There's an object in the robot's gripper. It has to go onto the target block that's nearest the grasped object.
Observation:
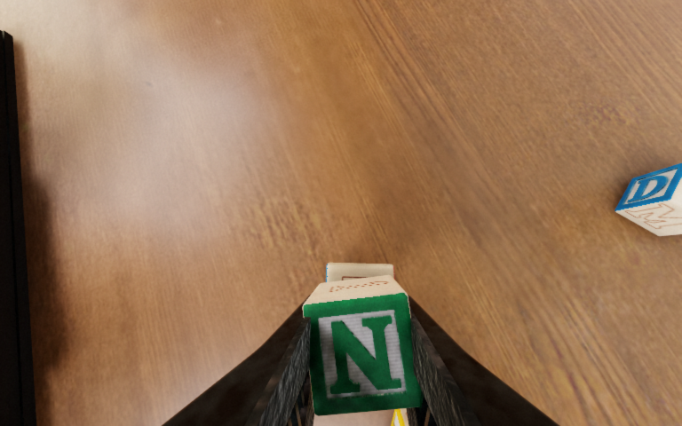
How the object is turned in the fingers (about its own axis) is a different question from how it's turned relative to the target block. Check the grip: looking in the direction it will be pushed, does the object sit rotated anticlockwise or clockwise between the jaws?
It sits rotated anticlockwise between the jaws.

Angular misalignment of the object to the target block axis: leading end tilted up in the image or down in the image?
up

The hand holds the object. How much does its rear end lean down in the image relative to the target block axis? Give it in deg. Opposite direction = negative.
6.8

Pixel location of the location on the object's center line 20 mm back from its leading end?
(360, 338)

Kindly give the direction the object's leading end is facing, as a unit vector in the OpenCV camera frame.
[0.07, 0.10, 0.99]

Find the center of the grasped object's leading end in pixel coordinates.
(359, 316)

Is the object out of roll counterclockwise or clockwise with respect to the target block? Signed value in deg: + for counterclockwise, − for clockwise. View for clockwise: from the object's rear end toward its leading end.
8.3

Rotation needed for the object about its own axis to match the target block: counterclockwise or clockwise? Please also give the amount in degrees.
8.3° clockwise

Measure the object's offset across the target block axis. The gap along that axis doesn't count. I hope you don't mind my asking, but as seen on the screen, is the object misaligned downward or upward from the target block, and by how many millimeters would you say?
Downward, 6 mm

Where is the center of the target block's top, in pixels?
(359, 299)

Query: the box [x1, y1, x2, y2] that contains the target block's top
[323, 262, 396, 339]

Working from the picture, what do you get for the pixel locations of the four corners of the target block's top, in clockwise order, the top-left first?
(325, 262), (394, 264), (396, 339), (323, 336)

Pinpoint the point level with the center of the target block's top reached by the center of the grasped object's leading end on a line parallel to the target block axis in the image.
(359, 314)
